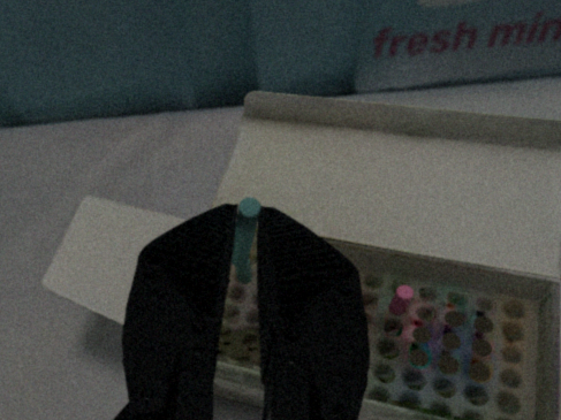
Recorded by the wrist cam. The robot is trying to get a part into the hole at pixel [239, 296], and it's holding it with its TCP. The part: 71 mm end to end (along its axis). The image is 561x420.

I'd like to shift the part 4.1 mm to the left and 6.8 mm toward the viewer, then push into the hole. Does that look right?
Not yet. Tilt the part's tail end 5° to the left and 16° away from the viewer, pivoting on its bottom. Then make that move, and guide it straight in.
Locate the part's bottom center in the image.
x=239, y=259
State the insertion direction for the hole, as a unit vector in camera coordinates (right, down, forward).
[0.15, 0.43, 0.89]
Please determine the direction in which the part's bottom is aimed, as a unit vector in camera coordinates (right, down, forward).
[0.01, 0.18, 0.98]
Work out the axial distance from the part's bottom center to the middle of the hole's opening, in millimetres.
27.6 mm
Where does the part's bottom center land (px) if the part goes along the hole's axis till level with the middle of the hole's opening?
x=244, y=284
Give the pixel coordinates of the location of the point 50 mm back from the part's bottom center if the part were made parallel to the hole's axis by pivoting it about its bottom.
x=228, y=197
